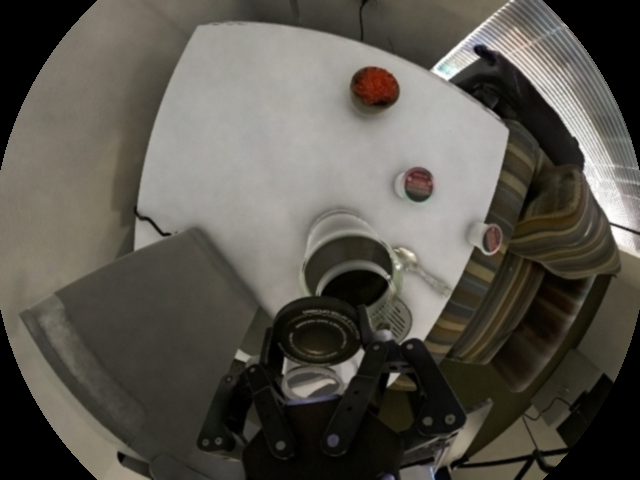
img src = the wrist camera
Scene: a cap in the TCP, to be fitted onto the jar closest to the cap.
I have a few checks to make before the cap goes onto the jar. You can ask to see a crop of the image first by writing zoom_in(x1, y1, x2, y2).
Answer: zoom_in(120, 190, 400, 470)
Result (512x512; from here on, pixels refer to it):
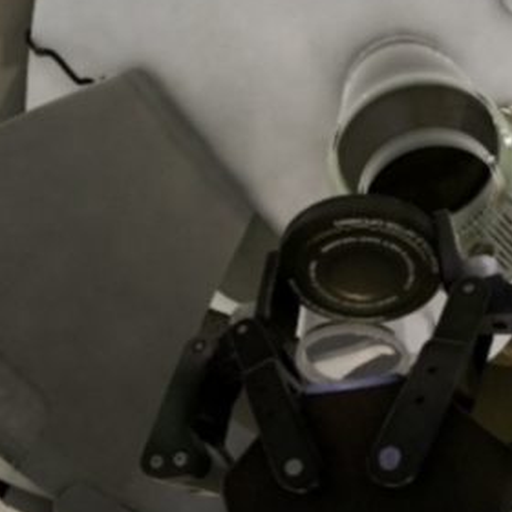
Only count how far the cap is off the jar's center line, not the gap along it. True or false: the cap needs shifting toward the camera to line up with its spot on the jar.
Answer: True
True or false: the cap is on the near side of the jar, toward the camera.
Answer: False
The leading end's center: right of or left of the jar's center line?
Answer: left
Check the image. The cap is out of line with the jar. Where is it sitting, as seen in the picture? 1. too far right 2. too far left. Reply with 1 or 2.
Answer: 2
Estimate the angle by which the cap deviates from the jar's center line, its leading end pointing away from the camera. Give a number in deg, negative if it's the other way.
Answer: -6.2
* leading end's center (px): (362, 259)
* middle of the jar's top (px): (433, 210)
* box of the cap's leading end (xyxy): [280, 193, 445, 309]
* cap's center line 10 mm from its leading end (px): (362, 276)
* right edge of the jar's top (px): (507, 200)
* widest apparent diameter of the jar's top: 152 px
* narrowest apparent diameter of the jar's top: 127 px
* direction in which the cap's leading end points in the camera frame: [0.01, -0.36, 0.93]
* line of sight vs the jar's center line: 32.4 degrees
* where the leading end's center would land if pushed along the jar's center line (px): (362, 252)
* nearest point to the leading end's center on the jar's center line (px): (435, 216)
